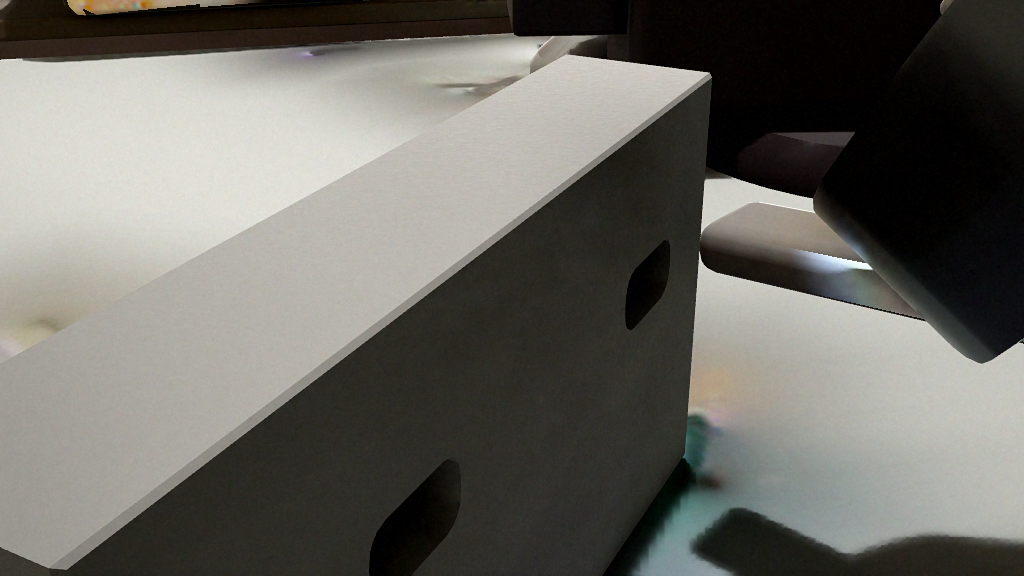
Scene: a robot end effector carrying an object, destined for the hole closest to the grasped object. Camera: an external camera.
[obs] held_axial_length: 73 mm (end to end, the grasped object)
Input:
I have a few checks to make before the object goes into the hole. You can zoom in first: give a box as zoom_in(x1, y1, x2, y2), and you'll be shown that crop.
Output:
zoom_in(520, 90, 880, 450)
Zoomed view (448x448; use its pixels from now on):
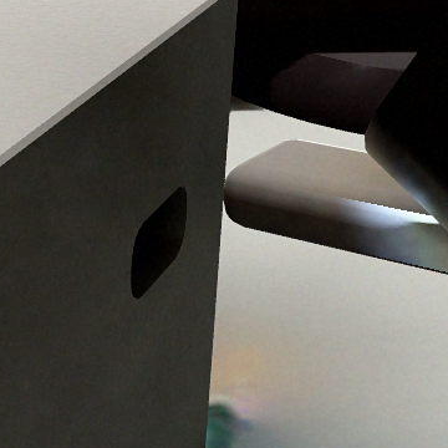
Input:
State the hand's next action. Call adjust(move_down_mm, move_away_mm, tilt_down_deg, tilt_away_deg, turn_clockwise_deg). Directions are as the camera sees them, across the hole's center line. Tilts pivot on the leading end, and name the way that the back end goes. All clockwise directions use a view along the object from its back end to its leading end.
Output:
adjust(9.5, -6.6, -1, 14, 0)
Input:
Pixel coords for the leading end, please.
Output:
x=249, y=177
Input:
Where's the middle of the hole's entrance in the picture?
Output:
x=159, y=241
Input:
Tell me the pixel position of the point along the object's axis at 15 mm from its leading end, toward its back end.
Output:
x=364, y=201
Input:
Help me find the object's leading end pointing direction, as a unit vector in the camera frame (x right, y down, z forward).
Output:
[-0.75, -0.21, 0.63]
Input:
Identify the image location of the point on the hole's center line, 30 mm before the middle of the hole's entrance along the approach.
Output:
x=417, y=297
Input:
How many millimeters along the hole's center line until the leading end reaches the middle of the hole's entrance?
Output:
7.1 mm
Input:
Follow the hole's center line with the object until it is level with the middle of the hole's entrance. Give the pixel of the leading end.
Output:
x=193, y=167
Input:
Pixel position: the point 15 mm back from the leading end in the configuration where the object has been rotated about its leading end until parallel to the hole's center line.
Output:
x=374, y=201
